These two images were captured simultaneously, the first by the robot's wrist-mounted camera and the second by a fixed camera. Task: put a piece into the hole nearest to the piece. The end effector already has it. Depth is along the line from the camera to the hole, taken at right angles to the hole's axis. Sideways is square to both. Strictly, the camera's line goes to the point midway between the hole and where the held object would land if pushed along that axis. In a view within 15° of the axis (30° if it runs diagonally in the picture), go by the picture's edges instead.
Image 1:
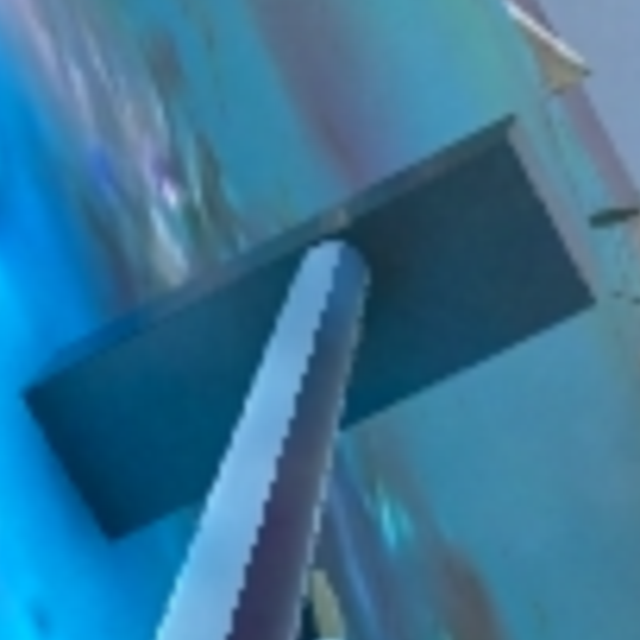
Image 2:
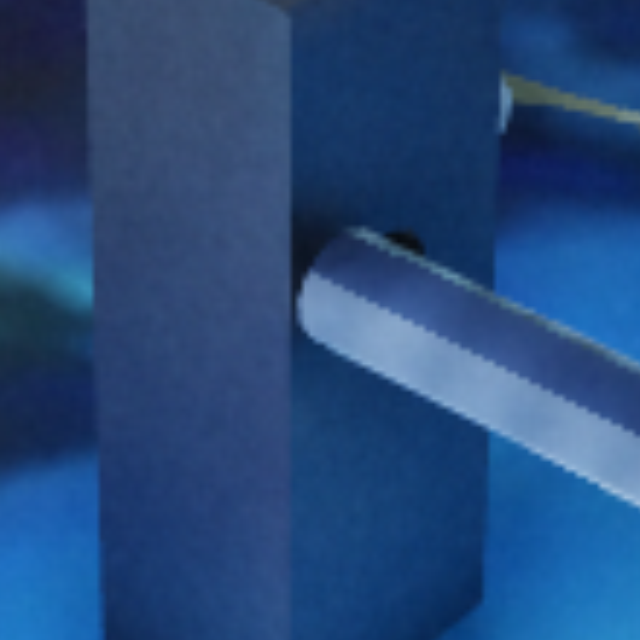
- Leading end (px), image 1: (333, 275)
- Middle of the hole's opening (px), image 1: (323, 322)
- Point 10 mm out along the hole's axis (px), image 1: (313, 341)
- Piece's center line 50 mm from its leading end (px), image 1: (307, 362)
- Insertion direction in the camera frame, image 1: [0.03, -0.21, 0.98]
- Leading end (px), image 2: (338, 284)
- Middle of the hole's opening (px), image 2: (377, 293)
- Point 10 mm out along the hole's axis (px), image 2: (464, 344)
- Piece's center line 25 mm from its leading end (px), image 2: (560, 394)
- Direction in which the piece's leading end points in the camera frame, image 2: [-0.76, -0.34, 0.55]
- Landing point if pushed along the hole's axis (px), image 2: (334, 281)
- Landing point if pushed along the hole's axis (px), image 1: (334, 274)

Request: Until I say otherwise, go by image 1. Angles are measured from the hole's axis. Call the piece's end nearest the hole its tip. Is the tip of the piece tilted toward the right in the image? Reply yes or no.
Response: no

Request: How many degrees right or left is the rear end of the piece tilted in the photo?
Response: 3° right.

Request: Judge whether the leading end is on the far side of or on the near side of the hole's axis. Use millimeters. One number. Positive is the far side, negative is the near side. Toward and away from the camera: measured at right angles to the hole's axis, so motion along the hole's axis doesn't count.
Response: -7.5

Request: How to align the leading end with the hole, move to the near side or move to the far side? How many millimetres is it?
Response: Far side, 7.5 mm

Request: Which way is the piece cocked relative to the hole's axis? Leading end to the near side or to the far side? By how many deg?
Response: Far side, 5 degrees

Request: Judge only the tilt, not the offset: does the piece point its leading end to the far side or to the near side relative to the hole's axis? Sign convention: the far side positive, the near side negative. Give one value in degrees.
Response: 5
